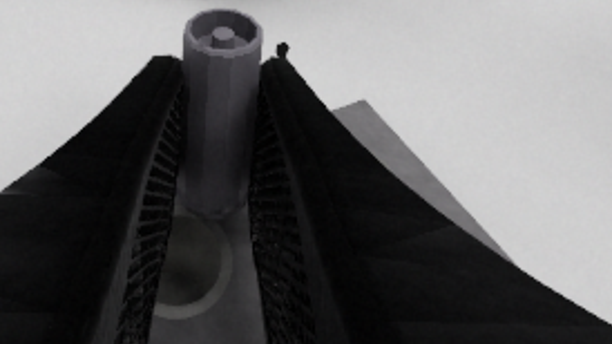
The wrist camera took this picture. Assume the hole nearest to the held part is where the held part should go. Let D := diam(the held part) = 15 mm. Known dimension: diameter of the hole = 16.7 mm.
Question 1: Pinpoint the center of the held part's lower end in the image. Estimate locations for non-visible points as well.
[213, 184]

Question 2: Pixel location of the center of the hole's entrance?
[177, 257]

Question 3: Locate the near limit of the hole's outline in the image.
[167, 305]

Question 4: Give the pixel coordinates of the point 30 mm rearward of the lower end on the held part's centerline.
[221, 61]

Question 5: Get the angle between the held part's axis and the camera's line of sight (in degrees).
38 deg

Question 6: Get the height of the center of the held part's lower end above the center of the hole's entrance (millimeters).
9 mm

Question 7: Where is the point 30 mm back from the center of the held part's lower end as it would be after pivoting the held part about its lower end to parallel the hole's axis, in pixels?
[237, 70]

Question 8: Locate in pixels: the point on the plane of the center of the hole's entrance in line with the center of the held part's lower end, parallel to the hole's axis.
[207, 213]

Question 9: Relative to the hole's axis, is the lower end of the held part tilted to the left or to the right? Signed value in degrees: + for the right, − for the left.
5

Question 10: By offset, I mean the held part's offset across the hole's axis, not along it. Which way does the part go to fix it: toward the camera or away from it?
Toward the camera, 10 mm.

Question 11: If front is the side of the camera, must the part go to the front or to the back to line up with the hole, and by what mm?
To the front, 10 mm.

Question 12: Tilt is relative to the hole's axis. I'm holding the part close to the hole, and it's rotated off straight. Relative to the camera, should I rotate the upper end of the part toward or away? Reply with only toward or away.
toward
